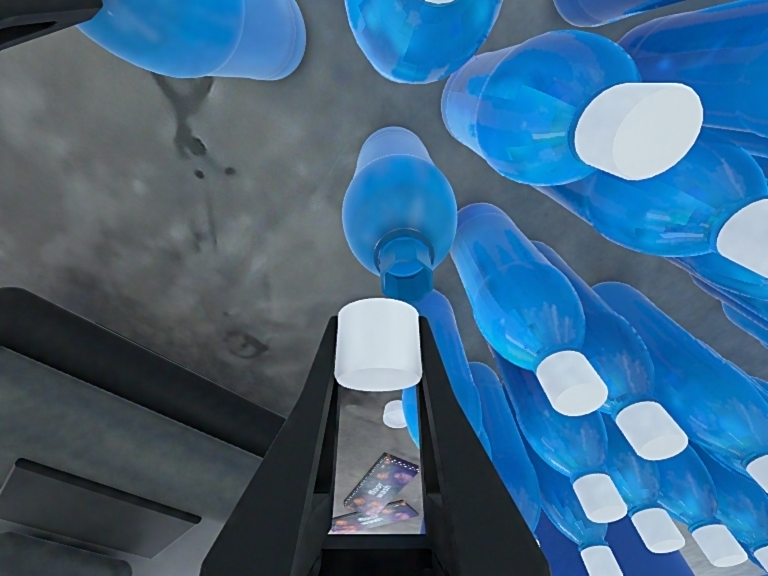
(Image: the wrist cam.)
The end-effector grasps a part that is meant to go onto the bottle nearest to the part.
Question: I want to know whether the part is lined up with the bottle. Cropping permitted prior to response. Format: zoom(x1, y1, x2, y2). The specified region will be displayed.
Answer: zoom(310, 230, 520, 440)
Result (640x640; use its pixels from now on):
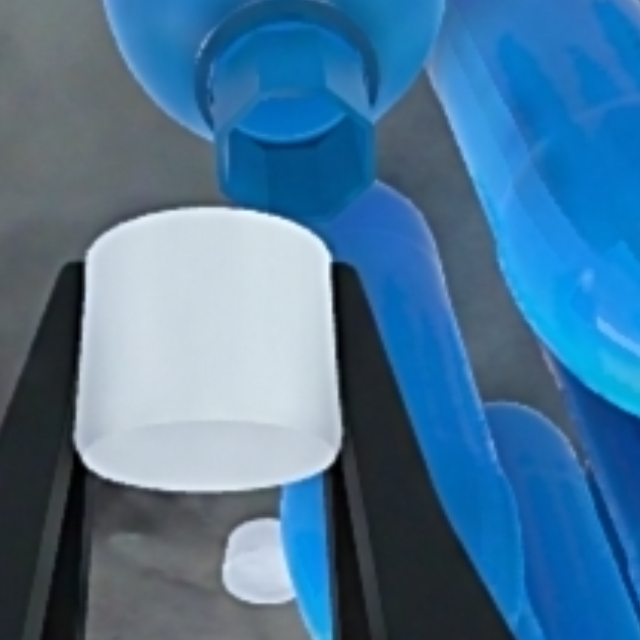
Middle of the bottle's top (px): (295, 159)
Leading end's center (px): (208, 268)
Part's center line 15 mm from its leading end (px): (208, 383)
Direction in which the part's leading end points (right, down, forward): [-0.01, -0.85, 0.52]
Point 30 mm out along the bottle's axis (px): (310, 284)
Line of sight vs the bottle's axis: 31°
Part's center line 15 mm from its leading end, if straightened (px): (206, 349)
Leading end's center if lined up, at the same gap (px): (308, 271)
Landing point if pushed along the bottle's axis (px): (210, 157)
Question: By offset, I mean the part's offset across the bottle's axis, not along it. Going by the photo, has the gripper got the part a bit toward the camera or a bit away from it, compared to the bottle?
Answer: A bit toward the camera, 1.1 mm.
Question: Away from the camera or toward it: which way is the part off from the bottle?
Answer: toward
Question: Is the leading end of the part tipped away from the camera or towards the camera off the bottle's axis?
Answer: Towards
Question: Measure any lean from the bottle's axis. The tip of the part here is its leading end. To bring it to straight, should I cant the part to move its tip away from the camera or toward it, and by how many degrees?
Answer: Tip away from the camera, 26°
